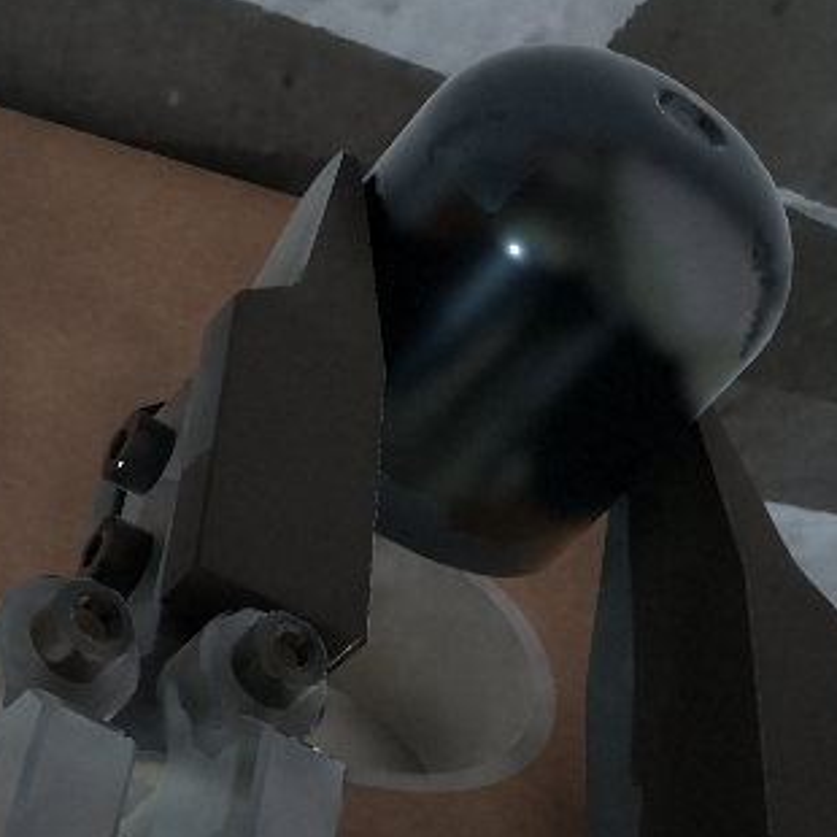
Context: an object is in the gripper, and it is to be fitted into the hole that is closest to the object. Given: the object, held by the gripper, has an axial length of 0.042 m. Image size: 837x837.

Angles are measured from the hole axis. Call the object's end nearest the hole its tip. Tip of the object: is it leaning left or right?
Left.
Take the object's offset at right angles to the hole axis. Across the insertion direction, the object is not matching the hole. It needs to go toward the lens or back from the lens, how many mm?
Toward the lens, 11.4 mm.
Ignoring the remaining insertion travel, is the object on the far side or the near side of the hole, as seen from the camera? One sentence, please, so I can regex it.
It is on the far side.
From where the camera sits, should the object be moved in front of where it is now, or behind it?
in front
